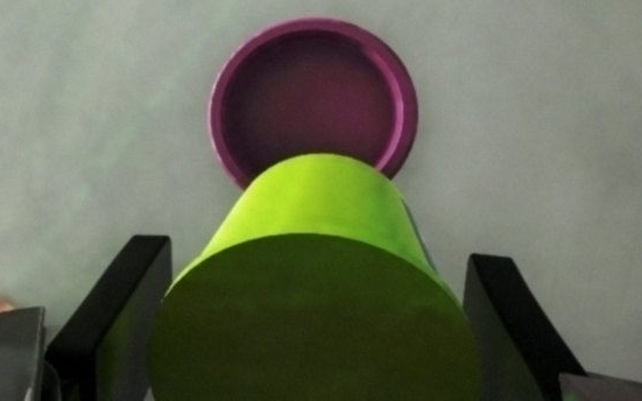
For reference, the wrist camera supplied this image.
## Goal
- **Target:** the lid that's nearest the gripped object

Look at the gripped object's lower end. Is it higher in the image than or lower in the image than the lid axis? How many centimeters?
2.68 cm lower
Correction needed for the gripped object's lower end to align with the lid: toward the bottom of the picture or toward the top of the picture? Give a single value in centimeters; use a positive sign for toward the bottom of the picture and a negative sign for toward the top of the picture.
-2.68
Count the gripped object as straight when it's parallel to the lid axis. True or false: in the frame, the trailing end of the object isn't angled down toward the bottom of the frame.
False
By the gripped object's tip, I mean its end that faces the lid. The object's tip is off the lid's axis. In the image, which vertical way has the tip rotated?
Up
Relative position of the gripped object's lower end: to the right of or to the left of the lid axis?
right
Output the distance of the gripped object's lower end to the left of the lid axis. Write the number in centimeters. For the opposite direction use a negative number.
-0.37
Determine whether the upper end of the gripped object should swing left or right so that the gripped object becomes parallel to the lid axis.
left
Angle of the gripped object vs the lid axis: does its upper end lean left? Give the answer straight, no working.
no
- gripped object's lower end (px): (321, 229)
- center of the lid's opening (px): (309, 113)
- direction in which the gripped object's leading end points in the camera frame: [0.12, -0.27, 0.95]
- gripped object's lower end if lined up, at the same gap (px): (303, 107)
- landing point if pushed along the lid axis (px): (325, 225)
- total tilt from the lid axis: 22°
